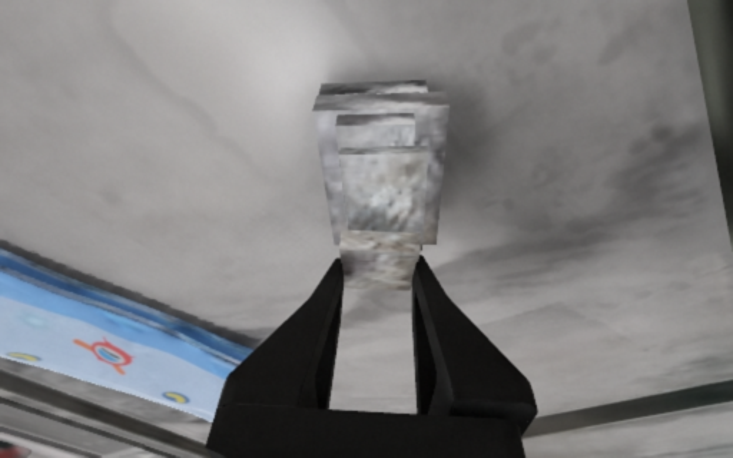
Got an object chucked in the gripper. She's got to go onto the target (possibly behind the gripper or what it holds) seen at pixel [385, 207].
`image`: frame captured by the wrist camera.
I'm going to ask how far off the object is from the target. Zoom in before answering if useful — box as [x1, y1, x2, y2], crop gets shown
[280, 80, 530, 330]
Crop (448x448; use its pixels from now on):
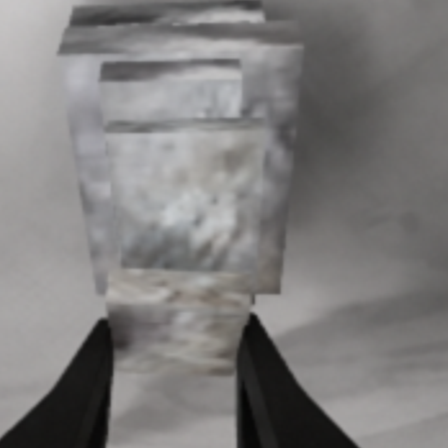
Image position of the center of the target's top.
[187, 228]
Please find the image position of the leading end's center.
[176, 310]
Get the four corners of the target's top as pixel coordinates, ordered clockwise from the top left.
[104, 133], [266, 129], [255, 305], [125, 306]
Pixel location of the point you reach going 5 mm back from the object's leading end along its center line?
[176, 330]
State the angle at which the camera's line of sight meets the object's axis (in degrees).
63 degrees
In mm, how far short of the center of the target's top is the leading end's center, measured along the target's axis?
10 mm
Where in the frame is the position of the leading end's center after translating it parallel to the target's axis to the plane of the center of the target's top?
[177, 281]
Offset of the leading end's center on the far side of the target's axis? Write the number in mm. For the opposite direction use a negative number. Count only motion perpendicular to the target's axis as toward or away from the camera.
+18
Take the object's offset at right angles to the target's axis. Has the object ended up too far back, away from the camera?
Yes
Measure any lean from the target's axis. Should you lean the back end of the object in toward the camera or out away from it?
toward
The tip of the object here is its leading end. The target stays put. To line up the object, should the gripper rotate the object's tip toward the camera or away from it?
Rotate the tip 15° away from the camera.
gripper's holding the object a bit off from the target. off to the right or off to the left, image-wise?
to the left
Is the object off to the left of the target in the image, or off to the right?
It's off to the left.
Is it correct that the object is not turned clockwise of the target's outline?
No
